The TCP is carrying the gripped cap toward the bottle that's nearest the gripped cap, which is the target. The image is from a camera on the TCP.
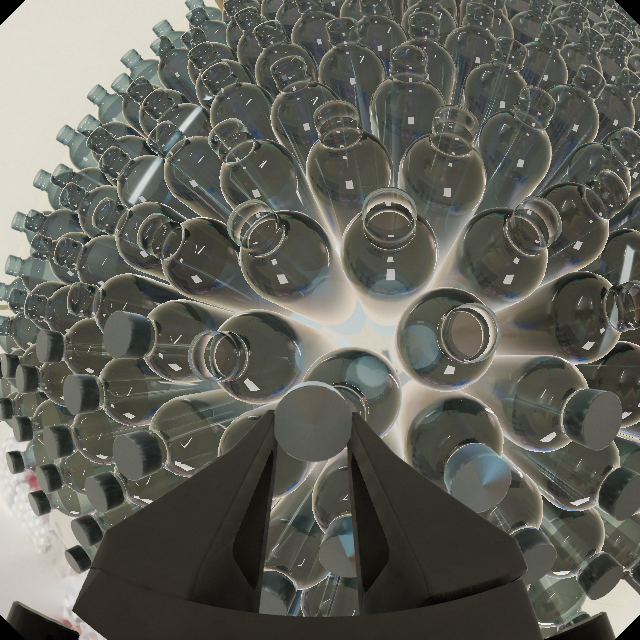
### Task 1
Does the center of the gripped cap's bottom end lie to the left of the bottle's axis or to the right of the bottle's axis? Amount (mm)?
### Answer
7.3 mm left
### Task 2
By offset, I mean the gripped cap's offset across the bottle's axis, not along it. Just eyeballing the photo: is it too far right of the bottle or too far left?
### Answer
It's too far left.
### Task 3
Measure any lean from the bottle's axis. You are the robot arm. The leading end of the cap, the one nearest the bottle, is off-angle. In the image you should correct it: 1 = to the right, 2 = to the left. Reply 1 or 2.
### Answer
1
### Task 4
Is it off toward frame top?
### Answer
Yes
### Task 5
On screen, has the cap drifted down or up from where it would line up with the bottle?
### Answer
Up
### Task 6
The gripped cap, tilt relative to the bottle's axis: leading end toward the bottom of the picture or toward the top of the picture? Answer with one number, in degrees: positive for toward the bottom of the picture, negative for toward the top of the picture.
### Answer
0
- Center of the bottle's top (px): [334, 417]
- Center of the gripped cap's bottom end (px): [313, 415]
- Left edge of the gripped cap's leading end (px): [278, 415]
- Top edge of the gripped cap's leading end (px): [313, 380]
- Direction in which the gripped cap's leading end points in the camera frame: [-0.02, 0.12, 0.99]
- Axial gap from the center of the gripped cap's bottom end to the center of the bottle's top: 6.3 mm
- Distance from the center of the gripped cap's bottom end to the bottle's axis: 7.6 mm
